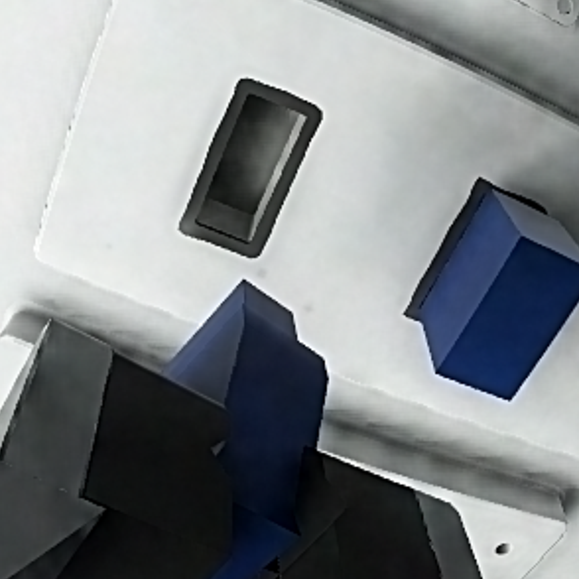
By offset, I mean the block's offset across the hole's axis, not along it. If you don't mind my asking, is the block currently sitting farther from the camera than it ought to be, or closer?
farther
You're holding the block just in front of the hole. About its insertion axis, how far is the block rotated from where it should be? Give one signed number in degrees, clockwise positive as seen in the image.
+17°
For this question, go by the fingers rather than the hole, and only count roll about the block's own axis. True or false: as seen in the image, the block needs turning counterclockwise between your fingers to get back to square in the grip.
True
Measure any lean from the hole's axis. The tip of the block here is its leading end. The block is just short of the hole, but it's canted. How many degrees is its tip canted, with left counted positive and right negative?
+6°
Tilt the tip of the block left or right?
Right
